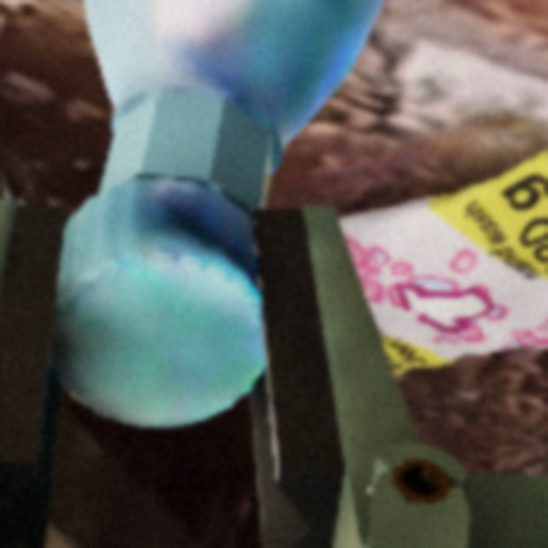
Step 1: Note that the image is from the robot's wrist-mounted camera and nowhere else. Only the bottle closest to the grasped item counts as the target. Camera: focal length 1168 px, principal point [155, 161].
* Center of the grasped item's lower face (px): [159, 264]
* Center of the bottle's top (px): [179, 225]
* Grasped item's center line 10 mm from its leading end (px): [158, 305]
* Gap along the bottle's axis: 8 mm
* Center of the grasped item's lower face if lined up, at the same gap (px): [171, 266]
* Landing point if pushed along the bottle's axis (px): [167, 223]

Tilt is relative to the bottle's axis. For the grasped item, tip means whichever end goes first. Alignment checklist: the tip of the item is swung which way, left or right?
left

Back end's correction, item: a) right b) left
b

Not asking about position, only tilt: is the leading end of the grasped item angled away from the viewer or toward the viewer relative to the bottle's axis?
Away

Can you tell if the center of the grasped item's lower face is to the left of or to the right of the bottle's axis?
Left
